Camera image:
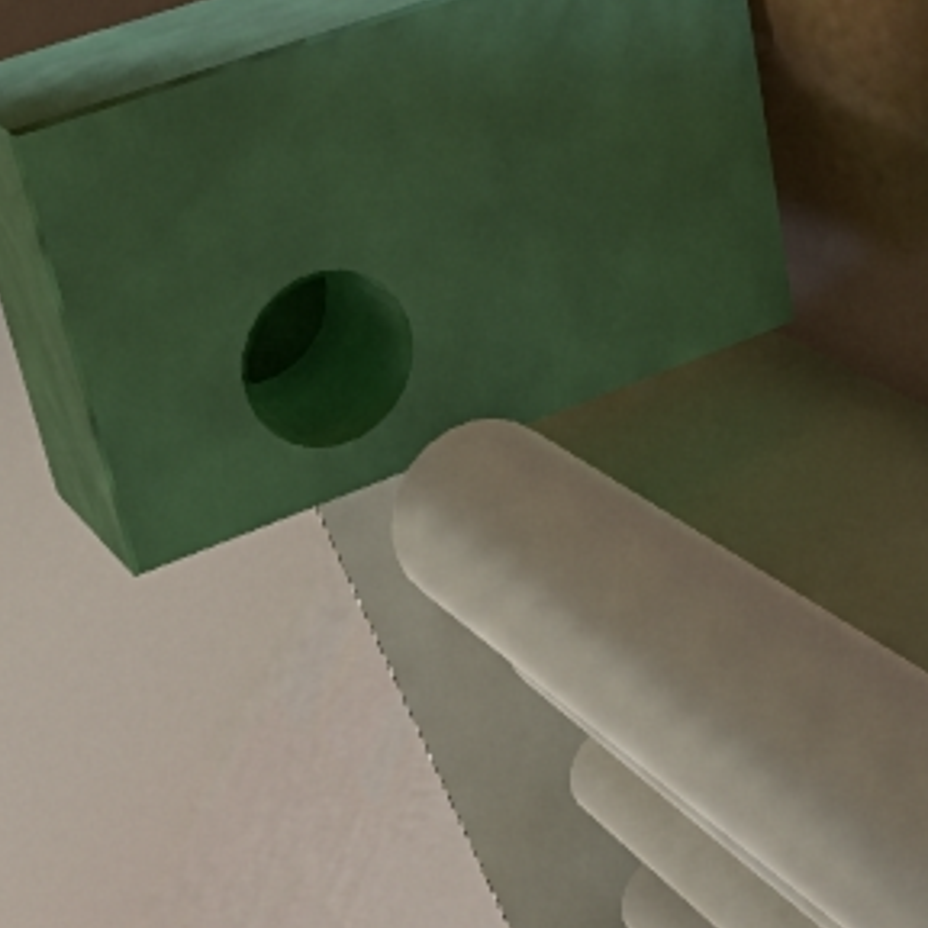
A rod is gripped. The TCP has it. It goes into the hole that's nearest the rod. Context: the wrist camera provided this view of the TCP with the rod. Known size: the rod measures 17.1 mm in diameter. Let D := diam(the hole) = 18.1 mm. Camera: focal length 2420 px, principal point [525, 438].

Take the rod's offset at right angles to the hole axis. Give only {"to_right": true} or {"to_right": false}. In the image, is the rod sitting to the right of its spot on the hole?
{"to_right": true}

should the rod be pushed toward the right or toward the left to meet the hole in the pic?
toward the left
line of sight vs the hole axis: 28°
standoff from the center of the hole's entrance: 32 mm
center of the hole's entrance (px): [329, 359]
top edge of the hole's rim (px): [326, 269]
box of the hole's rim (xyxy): [242, 269, 413, 448]

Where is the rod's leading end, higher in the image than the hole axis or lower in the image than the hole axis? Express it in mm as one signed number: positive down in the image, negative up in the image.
5

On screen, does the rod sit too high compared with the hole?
No
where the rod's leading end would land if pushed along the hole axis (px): [340, 409]
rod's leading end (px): [479, 511]
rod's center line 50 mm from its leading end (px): [795, 733]

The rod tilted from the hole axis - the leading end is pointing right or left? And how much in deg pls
0°
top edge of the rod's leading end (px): [478, 419]
